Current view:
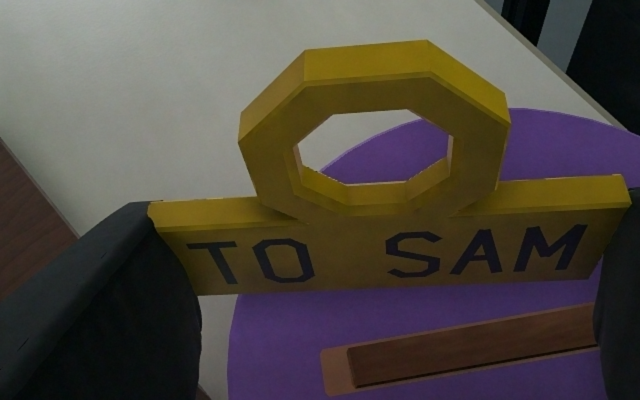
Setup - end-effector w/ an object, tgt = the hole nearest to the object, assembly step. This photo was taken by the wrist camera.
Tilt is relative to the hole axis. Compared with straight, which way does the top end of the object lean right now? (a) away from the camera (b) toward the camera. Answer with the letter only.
a

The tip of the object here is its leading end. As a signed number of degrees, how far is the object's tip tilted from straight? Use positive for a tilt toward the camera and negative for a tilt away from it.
+1.8°

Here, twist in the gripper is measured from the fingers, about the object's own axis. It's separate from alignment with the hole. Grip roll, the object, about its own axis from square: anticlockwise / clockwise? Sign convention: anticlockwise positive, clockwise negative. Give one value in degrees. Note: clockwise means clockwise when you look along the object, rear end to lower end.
0.5

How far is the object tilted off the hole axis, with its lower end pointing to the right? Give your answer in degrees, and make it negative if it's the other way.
1.0

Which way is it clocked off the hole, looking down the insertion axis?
Clockwise

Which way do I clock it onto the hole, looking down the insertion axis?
Counterclockwise

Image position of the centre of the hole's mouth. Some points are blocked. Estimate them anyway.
[521, 338]

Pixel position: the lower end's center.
[382, 275]

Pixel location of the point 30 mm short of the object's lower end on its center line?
[370, 120]

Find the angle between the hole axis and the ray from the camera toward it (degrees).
21.4°

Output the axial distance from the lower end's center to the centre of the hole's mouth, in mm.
19.9 mm

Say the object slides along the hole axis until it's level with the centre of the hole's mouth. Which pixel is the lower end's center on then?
[385, 328]

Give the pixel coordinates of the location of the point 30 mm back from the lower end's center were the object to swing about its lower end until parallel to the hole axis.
[373, 129]

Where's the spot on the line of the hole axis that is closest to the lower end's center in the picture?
[548, 285]
